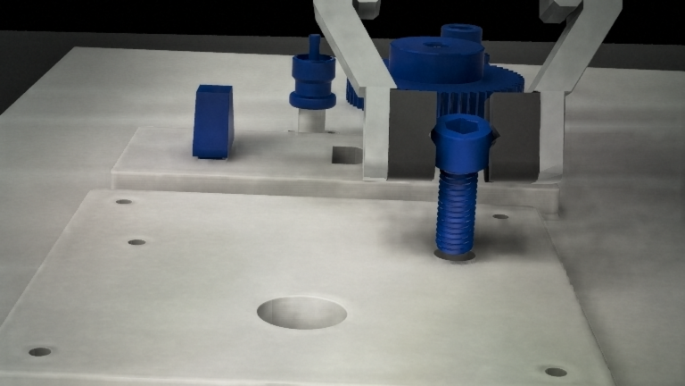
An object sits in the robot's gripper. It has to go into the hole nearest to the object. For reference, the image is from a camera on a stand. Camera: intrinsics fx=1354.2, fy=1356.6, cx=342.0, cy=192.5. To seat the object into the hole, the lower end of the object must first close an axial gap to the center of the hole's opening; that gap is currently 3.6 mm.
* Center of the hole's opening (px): (454, 253)
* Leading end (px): (454, 244)
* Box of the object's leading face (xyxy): [435, 235, 473, 254]
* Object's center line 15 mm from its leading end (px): (458, 182)
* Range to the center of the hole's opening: 29.8 cm
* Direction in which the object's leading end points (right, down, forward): [-0.02, 0.88, 0.47]
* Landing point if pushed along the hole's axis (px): (453, 260)
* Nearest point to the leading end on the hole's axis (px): (455, 238)
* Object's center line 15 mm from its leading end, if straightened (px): (458, 177)
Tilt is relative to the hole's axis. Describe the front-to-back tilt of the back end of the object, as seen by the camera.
Leaning toward the camera
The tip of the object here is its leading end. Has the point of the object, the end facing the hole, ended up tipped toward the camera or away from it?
Away from it
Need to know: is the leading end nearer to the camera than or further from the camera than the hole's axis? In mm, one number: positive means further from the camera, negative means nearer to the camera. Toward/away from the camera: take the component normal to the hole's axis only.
-4.8
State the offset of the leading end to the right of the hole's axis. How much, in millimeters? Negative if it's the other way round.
-0.3
